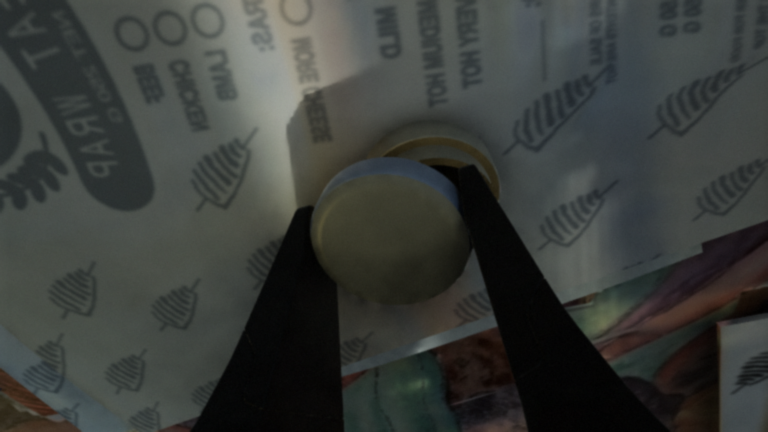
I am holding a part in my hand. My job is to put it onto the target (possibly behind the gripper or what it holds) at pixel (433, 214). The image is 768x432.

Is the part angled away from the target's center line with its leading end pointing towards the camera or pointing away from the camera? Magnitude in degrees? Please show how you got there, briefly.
Leading end at (392, 226)
10 mm back along its center line: (387, 250)
If it were straight, that would be at (394, 251)
The difference has a component of 2.4 px towards the camera
At about 3.3 px/mm, that's 2.4 / 3.3 = 0.7 mm
Its back end leans asin(0.7 / 10) = 4° that way, so its leading end points away from the camera
Answer: Away, 4°
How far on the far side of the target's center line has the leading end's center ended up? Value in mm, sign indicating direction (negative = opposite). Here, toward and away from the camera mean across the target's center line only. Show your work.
Leading end at (392, 226), target at (433, 214)
Gap along the axis ≈ 5.8 mm
Pushed straight on, it lands at (391, 213)
Its miss has a component of 6.3 px towards the camera
Scale that way ≈ 3.1 px/mm
Offset = 6.3 / 3.1 = 2.0 mm
Answer: -2.0
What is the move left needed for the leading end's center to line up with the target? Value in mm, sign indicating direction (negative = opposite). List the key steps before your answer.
Leading end at (392, 226), target at (433, 214)
Gap along the axis ≈ 5.8 mm
Pushed straight on, it lands at (391, 213)
Its miss has a component of 41.1 px left
Scale that way ≈ 3.79 px/mm
Offset = 41.1 / 3.79 = 10.8 mm
Answer: -10.8
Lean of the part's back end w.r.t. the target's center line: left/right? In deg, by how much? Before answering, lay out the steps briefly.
Leading end at (392, 226)
10 mm back along its center line: (387, 250)
If it were straight, that would be at (394, 251)
The difference has a component of 6.8 px left
At about 4.23 px/mm, that's 6.8 / 4.23 = 1.6 mm
Its back end leans asin(1.6 / 10) = 9° that way, so its leading end points right
Answer: Left, 9°
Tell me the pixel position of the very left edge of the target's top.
(370, 223)
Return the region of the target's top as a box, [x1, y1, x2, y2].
[369, 157, 497, 262]
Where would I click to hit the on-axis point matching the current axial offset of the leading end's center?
(436, 227)
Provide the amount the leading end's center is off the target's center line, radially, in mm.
11.0 mm
